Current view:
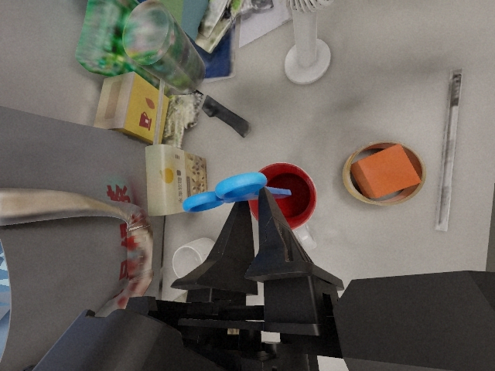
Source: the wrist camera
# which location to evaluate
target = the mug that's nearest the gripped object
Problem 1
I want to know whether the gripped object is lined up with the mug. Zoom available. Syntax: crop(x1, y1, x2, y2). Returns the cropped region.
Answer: crop(220, 120, 360, 260)
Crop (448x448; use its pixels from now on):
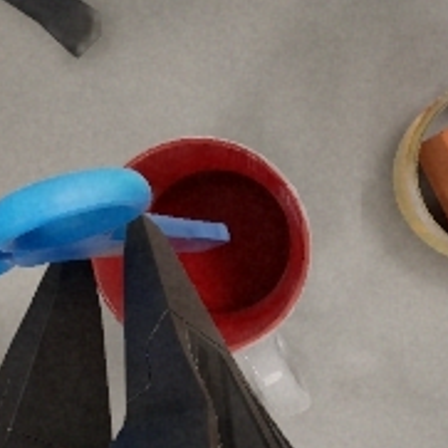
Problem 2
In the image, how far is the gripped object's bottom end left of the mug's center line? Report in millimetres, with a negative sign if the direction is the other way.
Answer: -8.5
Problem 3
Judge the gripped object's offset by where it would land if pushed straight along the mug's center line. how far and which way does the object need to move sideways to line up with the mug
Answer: 8.5 mm left
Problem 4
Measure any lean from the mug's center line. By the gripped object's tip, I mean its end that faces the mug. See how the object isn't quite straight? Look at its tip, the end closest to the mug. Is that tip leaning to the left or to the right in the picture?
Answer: Right
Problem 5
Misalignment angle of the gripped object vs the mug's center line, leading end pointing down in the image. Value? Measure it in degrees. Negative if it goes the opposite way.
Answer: +1
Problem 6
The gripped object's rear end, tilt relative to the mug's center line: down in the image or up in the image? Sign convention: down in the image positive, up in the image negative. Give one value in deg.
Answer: -1
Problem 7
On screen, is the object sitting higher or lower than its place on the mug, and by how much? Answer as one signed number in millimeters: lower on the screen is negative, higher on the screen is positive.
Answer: +3.3 mm
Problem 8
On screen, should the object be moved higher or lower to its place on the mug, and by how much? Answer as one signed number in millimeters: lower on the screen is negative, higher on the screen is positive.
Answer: -3.3 mm
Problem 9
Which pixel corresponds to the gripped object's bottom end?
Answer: (216, 238)
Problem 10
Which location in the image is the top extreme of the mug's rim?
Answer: (192, 142)
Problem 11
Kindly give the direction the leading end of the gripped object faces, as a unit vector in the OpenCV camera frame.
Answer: [0.57, 0.05, 0.82]
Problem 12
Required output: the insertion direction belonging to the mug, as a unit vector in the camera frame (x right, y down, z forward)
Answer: [0.30, 0.03, 0.95]
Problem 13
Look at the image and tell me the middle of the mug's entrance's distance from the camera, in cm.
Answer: 21.5 cm
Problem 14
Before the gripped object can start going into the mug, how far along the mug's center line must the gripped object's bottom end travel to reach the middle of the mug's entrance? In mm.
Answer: Hard to tell from nearly end-on: roughly 0 to 4 mm. A side view would help.
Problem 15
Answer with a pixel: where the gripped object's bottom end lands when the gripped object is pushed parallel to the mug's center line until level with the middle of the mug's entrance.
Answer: (216, 238)
